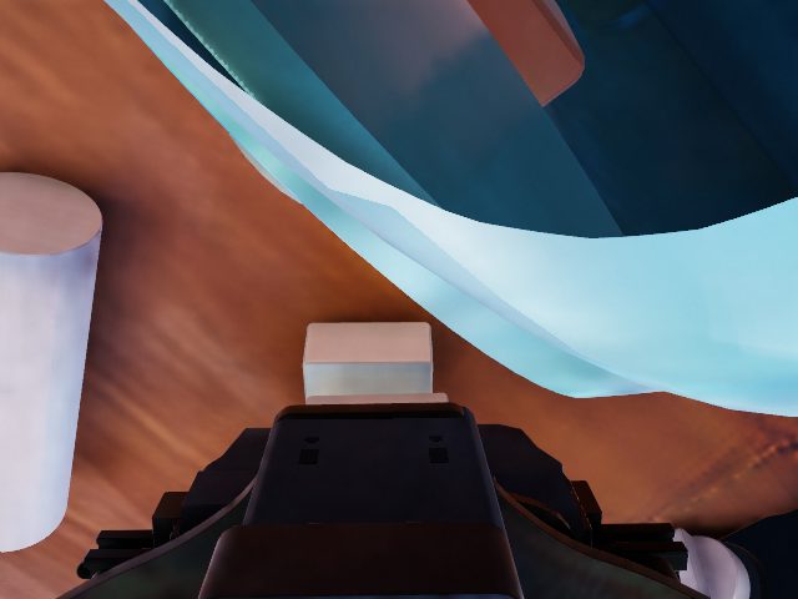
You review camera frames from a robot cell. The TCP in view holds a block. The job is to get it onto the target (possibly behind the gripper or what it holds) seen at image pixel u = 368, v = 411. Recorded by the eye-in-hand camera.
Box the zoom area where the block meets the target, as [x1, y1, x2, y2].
[250, 299, 550, 599]
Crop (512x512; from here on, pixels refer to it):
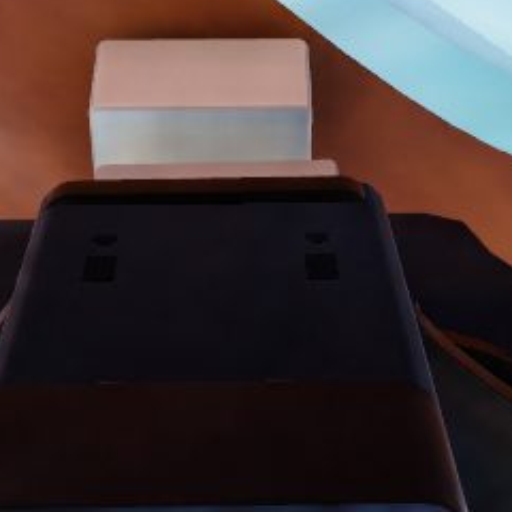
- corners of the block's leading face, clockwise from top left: (95, 163), (337, 157), (337, 364), (104, 370)
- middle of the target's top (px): (202, 191)
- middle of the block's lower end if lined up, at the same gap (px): (200, 251)
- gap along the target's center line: 11.4 mm
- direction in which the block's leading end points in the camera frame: [-0.02, -0.24, 0.97]
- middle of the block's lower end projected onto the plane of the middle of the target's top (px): (219, 205)
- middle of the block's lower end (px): (218, 265)
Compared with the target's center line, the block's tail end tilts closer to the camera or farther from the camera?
closer
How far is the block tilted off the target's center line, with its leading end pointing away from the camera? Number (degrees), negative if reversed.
+21
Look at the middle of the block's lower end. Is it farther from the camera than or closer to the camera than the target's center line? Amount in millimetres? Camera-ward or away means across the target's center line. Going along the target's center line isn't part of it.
2.5 mm farther
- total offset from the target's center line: 3.5 mm
